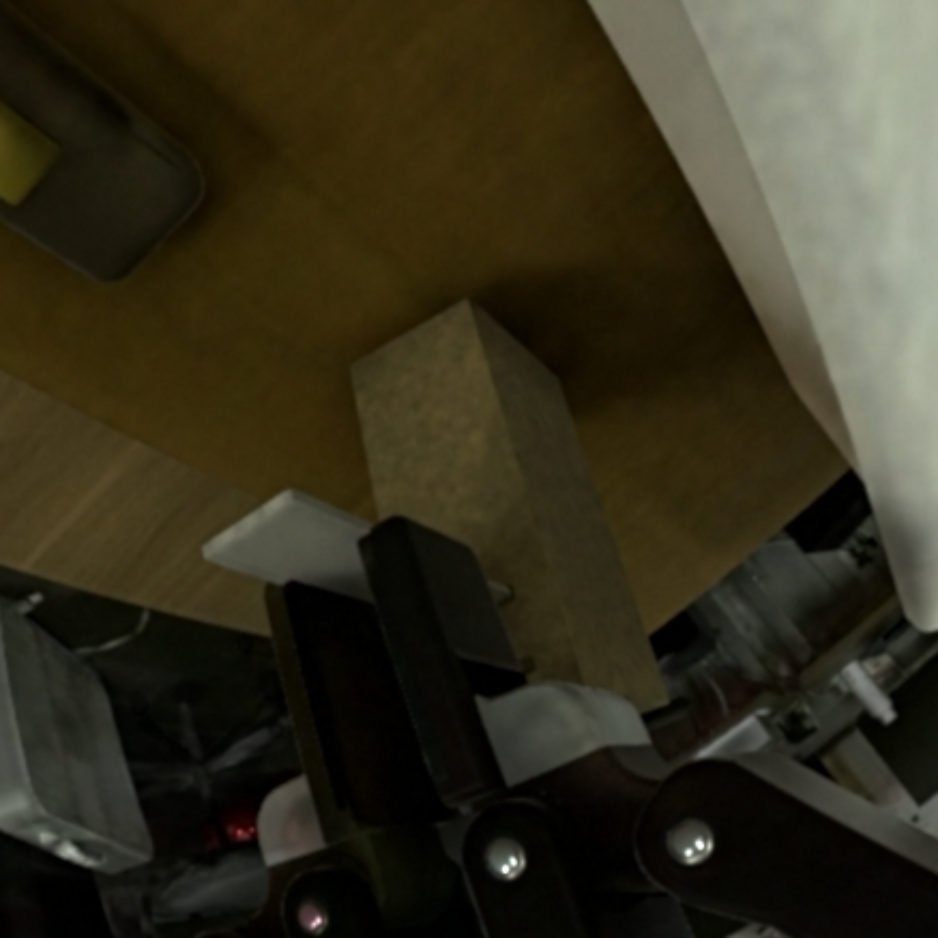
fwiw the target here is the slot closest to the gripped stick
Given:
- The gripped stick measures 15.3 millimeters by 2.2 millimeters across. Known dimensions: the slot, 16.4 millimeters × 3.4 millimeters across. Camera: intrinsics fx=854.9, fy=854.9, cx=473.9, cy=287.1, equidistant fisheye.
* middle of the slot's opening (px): (473, 609)
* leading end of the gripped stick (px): (481, 607)
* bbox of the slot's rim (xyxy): [431, 583, 517, 634]
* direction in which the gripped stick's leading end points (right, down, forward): [0.50, 0.46, 0.73]
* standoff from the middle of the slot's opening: 0.23 cm
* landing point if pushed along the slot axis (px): (488, 609)
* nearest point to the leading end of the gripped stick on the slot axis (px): (466, 607)

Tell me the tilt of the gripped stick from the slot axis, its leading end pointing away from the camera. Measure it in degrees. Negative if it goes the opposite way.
0

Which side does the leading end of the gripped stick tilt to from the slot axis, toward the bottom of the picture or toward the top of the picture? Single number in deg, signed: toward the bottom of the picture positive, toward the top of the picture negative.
0

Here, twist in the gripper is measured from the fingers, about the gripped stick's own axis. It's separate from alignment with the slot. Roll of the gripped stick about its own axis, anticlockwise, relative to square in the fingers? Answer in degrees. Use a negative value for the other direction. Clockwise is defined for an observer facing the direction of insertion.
1

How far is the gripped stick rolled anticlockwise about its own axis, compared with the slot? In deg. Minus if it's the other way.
7

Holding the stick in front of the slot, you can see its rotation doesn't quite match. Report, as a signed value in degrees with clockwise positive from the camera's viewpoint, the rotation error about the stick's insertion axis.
-7 degrees

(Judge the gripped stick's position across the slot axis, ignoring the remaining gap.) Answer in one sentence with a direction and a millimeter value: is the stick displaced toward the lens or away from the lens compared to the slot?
It is displaced 2.8 mm toward the lens.
